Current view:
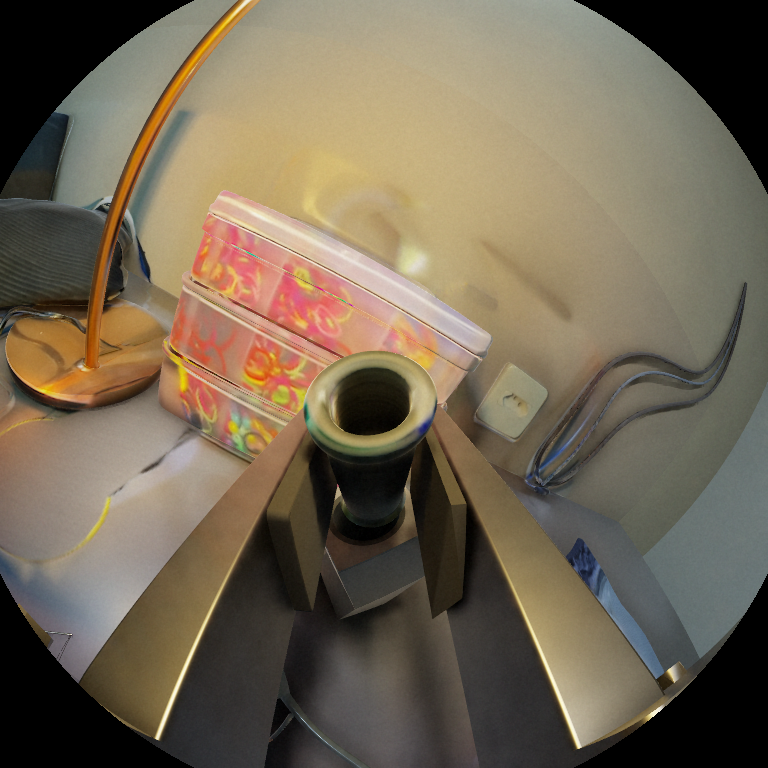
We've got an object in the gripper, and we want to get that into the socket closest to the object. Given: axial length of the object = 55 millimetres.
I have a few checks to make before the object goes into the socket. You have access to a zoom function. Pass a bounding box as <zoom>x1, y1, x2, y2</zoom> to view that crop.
<zoom>260, 270, 590, 600</zoom>
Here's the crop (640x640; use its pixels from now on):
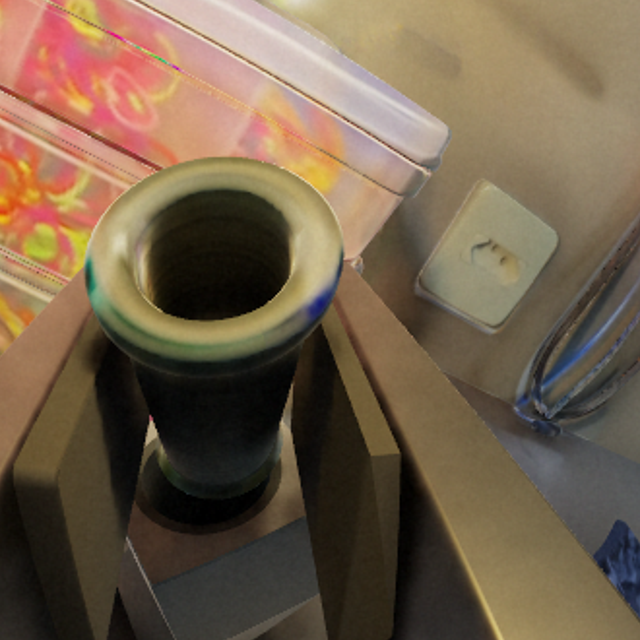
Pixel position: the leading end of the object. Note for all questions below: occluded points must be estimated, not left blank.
(219, 441)
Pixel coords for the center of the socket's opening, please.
(206, 472)
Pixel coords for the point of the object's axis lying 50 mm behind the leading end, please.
(200, 298)
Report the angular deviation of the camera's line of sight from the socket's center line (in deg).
34 deg
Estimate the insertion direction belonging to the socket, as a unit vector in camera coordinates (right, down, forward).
[0.04, 0.85, 0.52]
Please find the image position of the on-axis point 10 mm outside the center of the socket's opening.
(200, 438)
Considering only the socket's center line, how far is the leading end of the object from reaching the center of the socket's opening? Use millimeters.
8.3 mm
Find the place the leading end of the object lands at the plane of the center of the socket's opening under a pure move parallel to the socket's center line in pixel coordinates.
(222, 469)
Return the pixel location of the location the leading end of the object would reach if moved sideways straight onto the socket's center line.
(201, 444)
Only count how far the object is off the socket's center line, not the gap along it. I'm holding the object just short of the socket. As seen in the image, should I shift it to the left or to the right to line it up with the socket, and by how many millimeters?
To the left, 2.8 mm
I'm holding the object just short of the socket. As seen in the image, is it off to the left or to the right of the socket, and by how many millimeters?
To the right, 2.8 mm
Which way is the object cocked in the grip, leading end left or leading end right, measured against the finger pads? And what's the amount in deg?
Right, 1 deg
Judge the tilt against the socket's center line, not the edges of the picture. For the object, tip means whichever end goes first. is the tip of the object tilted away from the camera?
yes
